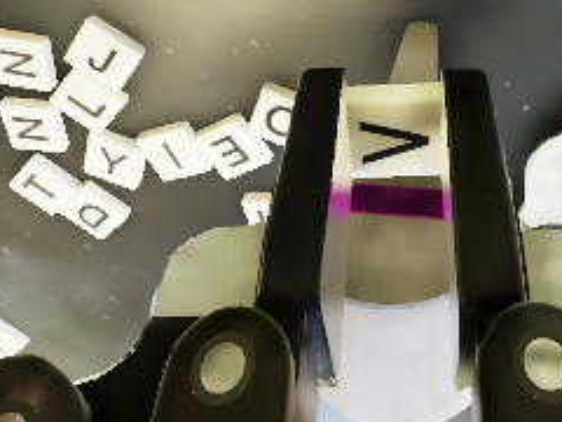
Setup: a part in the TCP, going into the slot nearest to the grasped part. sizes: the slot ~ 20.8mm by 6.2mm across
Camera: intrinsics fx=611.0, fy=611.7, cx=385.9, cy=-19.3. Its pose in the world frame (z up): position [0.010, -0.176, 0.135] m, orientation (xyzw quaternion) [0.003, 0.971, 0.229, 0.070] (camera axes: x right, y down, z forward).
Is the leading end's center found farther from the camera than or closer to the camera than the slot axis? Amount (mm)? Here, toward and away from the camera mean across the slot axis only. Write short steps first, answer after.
Leading end at (395,168), slot at (393,200)
Gap along the axis ≈ 7.0 mm
Pushed straight in, it lands at (396,198)
Its miss has a component of 1.9 px farther from the camera
Scale that way ≈ 4.27 px/mm
Offset = 1.9 / 4.27 = 0.4 mm
Final answer: 0.4 mm farther

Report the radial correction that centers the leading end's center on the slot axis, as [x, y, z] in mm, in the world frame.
[0.5, 0.0, 0.5]

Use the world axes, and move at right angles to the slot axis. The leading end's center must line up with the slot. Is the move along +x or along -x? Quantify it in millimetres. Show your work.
Move right ≈ -0.6 mm, along [-0.99, 0.00, -0.15]
Move farther from the camera ≈ -0.4 mm, along [0.15, 0.00, -0.99]
x: -0.6 × -0.99 + -0.4 × 0.15 = 0.5 mm
Final answer: 0.5 mm +x

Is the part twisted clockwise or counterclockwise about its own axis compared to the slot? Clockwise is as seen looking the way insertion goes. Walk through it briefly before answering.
Across its leading end, its midline runs from (342,170) to (448,166)
Matched to the slot, that would run from (342,164) to (449,173)
So it's rolled about 9° counterclockwise
Final answer: counterclockwise

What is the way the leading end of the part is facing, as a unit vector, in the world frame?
[0.02, 0.99, -0.14]

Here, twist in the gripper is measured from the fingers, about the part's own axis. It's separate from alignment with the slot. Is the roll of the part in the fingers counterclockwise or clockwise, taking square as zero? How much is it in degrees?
3° counterclockwise

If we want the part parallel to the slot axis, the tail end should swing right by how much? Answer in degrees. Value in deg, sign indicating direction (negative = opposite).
0

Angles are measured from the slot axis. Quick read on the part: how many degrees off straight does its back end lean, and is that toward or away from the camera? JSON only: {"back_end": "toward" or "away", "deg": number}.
{"back_end": "toward", "deg": 8}

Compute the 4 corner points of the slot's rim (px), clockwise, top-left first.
(340,183), (452,191), (451,218), (333,209)

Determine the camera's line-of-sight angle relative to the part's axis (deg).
38

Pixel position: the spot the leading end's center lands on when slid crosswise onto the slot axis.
(392,170)

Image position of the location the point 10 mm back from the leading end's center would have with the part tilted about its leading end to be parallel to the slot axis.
(393,123)
